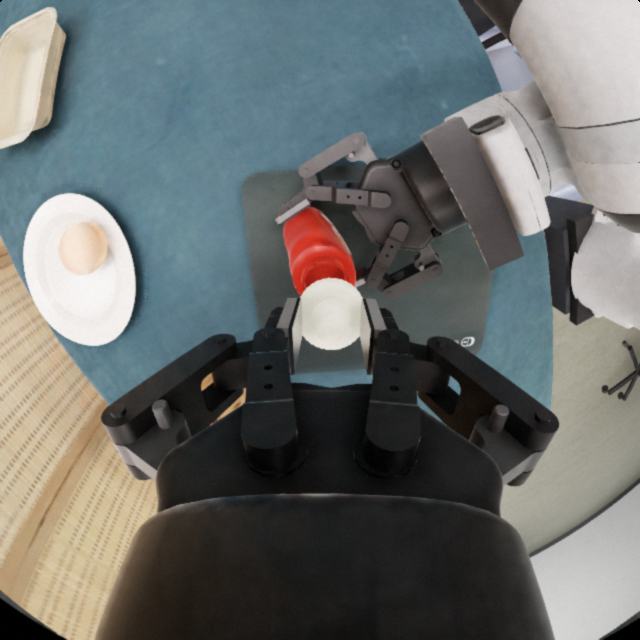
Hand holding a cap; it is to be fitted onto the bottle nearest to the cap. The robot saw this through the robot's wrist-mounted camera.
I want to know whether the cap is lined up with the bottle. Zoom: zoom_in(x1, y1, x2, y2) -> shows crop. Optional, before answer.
zoom_in(230, 230, 400, 400)
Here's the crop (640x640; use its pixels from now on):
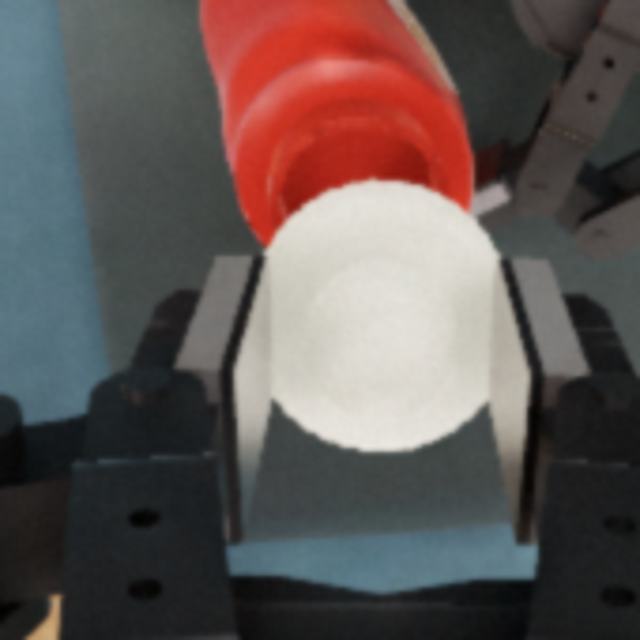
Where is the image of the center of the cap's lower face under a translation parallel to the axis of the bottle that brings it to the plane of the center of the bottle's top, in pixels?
(371, 254)
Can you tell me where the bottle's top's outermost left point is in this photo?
(269, 220)
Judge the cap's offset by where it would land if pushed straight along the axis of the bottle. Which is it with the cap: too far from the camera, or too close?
Too far from the camera, 9.4 mm.
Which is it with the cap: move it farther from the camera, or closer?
Move it closer to the camera, 9.4 mm.
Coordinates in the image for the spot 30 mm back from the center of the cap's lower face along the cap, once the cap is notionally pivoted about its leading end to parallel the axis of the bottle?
(399, 403)
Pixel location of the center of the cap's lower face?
(381, 307)
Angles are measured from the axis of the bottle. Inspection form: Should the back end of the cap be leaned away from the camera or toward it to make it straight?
The back end should be leaned 14° away from the camera.
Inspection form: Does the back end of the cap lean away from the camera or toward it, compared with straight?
The back end leans 14° toward the camera.
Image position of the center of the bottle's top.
(359, 202)
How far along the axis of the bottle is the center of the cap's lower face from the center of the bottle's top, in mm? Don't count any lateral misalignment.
21.9 mm
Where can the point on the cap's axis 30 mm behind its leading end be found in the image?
(380, 353)
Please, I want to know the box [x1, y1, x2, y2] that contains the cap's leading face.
[253, 179, 509, 430]
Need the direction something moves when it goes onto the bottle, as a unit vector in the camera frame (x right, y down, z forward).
[-0.05, -0.43, 0.90]
